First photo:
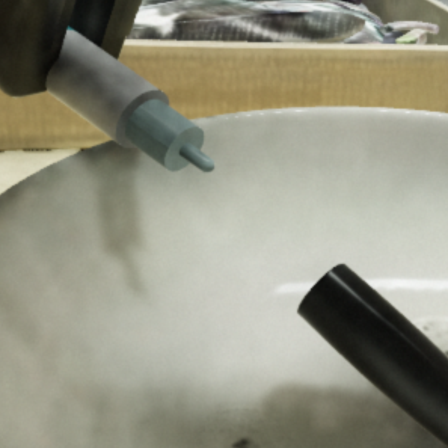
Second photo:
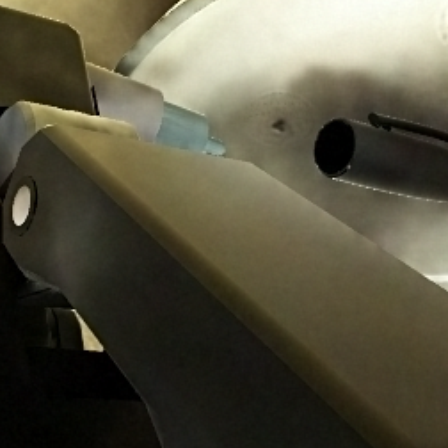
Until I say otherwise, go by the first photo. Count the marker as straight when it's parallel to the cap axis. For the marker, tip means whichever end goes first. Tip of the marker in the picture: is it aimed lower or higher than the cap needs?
higher

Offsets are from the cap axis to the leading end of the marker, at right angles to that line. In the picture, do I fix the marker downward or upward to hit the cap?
Fix it downward in the picture.

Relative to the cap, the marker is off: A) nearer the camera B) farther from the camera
A

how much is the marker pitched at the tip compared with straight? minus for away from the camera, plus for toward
+5°

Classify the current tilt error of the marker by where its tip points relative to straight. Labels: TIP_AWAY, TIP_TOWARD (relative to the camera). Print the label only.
TIP_TOWARD

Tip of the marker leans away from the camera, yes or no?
No
